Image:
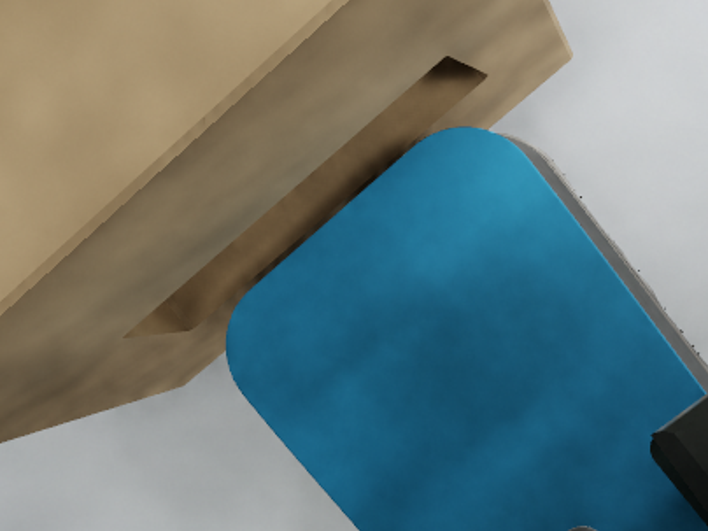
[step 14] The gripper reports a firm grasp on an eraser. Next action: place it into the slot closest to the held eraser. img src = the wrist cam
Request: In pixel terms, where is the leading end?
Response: (347, 216)

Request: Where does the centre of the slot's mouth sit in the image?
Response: (308, 205)

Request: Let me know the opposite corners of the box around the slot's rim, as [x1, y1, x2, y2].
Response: [129, 57, 488, 337]

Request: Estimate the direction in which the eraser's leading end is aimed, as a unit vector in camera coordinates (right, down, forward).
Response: [-0.62, -0.78, -0.03]

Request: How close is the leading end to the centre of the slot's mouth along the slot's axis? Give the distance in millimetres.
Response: 2.5 mm

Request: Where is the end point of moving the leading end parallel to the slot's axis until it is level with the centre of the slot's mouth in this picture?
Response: (336, 201)

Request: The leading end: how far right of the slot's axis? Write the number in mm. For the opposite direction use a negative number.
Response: 3.2

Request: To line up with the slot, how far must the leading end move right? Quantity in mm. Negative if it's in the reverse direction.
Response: -3.2

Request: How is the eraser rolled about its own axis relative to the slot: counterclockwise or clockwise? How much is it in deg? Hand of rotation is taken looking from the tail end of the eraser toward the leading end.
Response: counterclockwise, 1.4 degrees

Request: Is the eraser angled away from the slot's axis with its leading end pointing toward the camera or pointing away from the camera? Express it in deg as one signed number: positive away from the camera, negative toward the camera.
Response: 0.5

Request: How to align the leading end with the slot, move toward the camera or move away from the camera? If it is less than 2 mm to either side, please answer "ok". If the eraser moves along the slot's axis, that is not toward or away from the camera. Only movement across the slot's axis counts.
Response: toward
